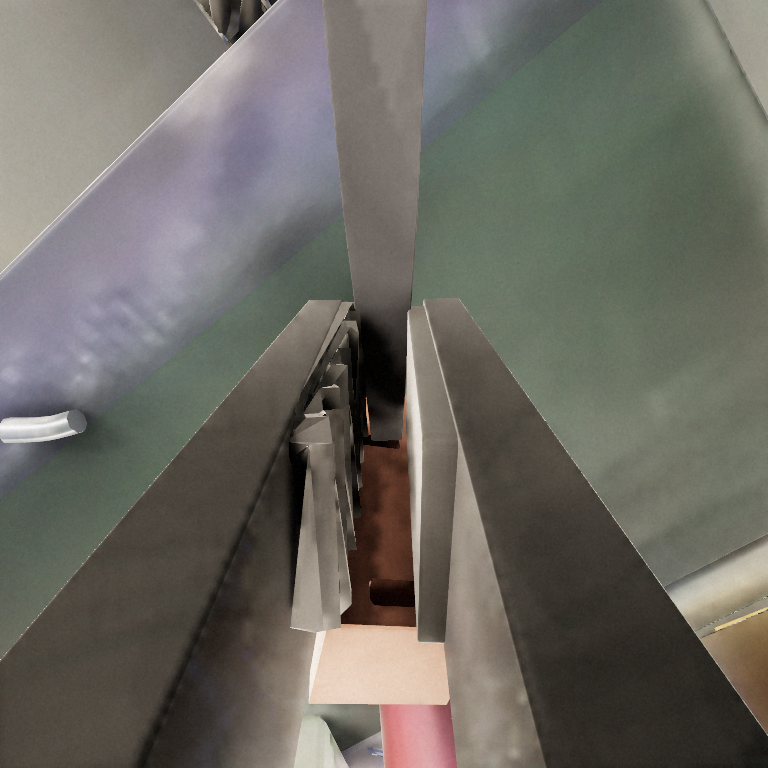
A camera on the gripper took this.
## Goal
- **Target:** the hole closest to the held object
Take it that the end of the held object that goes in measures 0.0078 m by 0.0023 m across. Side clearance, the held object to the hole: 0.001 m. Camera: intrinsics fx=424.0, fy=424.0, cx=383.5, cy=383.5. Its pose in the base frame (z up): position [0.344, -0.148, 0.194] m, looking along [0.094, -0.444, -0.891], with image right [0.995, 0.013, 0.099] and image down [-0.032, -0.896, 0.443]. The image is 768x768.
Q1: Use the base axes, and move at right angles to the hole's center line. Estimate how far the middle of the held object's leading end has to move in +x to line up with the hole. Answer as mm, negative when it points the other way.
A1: -1.6
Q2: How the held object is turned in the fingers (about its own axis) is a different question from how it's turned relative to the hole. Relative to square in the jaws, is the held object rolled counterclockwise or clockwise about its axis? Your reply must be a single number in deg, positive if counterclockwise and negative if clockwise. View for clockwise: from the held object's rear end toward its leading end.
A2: 1
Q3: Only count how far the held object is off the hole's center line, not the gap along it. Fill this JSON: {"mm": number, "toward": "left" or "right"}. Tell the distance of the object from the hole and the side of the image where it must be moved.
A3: {"mm": 1.6, "toward": "left"}
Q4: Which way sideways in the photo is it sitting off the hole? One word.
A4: right
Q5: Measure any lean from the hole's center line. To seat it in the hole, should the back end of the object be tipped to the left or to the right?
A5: right
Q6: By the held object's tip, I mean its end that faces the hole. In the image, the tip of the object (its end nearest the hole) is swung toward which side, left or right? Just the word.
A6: right
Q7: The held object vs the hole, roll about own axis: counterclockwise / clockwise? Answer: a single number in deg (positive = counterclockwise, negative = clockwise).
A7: -4
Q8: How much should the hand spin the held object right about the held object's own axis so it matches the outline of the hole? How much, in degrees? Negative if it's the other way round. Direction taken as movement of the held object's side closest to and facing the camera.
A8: 4
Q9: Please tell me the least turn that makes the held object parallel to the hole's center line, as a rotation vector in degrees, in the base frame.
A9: [-13, 3, -14]
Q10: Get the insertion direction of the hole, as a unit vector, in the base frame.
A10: [-0.20, -0.98, 0.00]
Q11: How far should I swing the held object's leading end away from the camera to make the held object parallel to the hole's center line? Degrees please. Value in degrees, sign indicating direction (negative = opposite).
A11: -17
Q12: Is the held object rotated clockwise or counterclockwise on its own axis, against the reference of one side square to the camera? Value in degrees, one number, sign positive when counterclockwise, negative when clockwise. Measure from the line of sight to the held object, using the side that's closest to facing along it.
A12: 0
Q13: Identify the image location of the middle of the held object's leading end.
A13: x=386, y=436
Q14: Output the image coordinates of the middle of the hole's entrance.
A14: x=378, y=441
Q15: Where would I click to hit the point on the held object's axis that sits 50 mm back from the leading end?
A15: x=382, y=210
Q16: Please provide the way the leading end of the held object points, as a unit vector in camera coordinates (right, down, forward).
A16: [0.02, 0.77, 0.64]
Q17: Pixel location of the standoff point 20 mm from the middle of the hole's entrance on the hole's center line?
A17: x=398, y=361
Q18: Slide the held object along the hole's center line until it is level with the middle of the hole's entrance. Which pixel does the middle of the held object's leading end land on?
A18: x=385, y=441
